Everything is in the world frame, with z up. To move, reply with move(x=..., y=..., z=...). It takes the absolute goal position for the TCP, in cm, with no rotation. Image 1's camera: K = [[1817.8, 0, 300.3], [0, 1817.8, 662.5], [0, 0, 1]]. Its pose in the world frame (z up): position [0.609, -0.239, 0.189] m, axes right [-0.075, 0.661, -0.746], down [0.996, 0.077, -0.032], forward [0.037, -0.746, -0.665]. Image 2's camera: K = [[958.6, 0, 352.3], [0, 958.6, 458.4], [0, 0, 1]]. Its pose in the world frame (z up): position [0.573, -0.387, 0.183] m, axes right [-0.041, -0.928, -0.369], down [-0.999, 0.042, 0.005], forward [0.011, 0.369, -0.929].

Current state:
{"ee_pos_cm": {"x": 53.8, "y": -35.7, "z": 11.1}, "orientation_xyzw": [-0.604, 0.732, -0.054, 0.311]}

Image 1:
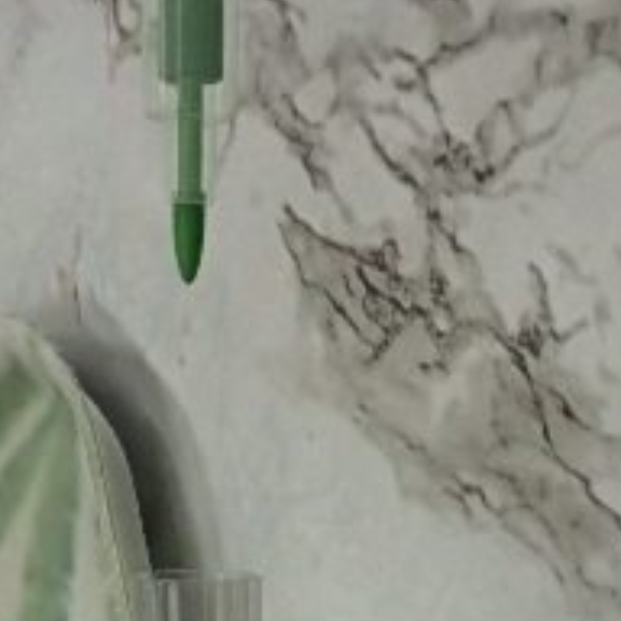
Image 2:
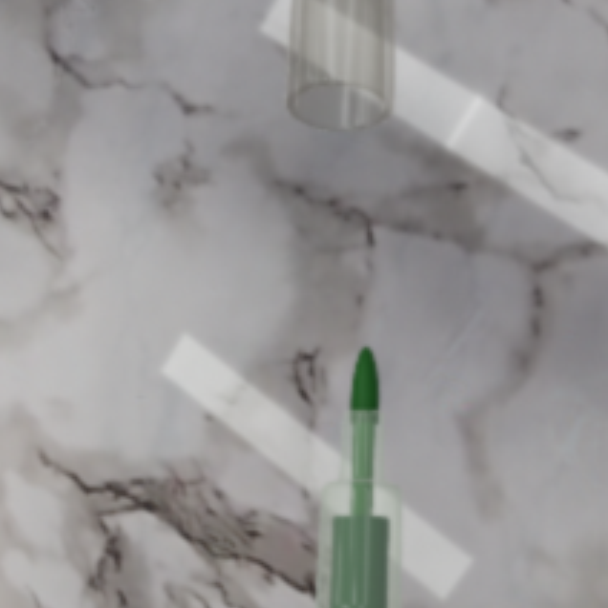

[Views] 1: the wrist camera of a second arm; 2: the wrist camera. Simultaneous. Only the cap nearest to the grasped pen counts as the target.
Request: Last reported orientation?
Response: [-0.604, 0.732, -0.054, 0.311]
